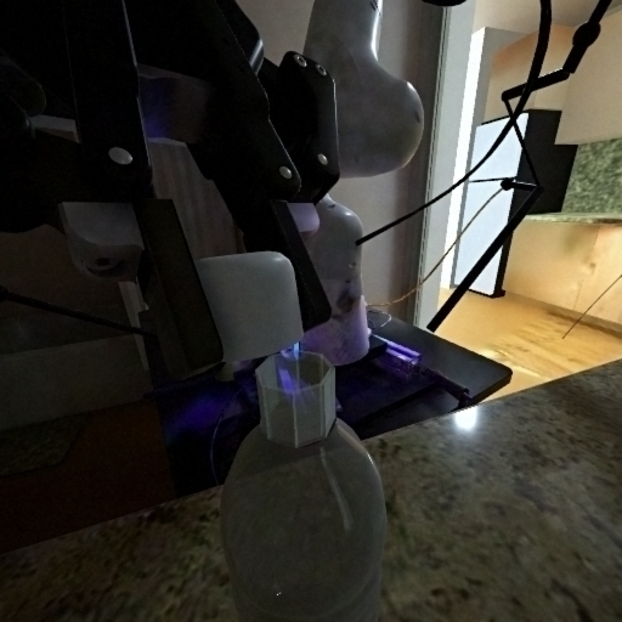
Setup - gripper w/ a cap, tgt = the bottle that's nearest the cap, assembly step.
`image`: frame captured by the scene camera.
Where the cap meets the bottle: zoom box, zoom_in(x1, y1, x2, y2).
zoom_in(80, 210, 360, 490)
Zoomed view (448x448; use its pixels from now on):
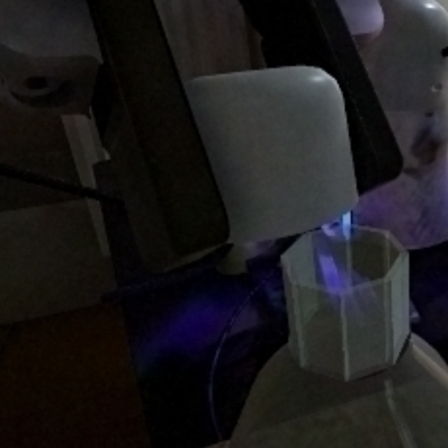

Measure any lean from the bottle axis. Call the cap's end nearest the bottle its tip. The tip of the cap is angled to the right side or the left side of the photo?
It is angled to the right side.
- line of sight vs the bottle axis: 58 deg
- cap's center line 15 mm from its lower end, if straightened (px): (262, 126)
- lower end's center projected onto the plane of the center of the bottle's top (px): (281, 264)
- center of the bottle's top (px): (344, 254)
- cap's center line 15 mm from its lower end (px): (259, 123)
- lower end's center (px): (274, 211)

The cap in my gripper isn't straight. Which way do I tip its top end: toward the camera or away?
Toward the camera.
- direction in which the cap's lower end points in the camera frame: [0.12, 0.97, 0.20]
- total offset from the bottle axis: 11 mm
